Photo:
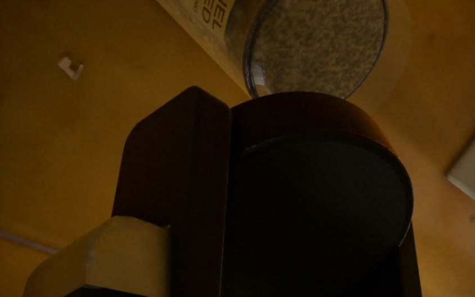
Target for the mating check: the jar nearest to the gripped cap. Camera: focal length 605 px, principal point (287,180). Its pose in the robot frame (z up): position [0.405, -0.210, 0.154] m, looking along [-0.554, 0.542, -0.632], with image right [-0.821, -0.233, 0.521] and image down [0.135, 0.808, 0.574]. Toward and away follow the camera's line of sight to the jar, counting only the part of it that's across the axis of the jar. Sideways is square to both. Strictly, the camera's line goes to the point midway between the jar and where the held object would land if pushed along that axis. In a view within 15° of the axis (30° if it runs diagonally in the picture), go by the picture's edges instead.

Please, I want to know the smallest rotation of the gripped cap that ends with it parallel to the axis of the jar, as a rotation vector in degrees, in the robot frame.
[2, -17, 0]
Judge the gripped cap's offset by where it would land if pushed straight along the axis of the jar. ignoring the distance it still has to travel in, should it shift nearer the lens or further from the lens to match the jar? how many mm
further from the lens, 19 mm
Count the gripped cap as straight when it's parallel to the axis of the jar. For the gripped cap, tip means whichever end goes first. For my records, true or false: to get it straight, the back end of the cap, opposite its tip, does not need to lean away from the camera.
False
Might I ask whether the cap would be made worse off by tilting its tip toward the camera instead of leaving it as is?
No
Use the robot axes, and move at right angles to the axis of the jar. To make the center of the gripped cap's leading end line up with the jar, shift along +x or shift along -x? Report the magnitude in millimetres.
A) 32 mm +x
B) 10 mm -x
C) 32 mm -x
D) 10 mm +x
C
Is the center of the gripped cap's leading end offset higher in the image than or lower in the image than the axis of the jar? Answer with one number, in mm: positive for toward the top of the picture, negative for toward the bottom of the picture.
-29
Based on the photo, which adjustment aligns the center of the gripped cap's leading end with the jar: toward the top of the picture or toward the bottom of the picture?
Up
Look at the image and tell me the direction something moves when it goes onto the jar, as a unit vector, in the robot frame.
[0.00, 0.00, -1.00]
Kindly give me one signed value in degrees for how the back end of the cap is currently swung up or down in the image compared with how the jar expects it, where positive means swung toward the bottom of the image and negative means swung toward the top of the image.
+12°
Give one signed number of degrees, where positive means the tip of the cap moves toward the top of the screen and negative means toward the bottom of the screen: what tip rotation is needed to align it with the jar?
-12
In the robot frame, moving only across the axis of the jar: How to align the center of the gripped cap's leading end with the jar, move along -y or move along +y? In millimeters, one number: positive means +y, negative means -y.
-12
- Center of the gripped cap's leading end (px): (280,192)
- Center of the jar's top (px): (346,67)
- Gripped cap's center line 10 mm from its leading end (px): (294,227)
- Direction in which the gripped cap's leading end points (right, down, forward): [-0.26, -0.62, 0.74]
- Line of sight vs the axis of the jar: 48°
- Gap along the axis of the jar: 27 mm
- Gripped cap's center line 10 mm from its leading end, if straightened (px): (308,224)
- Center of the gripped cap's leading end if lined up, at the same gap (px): (420,125)
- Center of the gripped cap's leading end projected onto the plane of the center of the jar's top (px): (218,120)
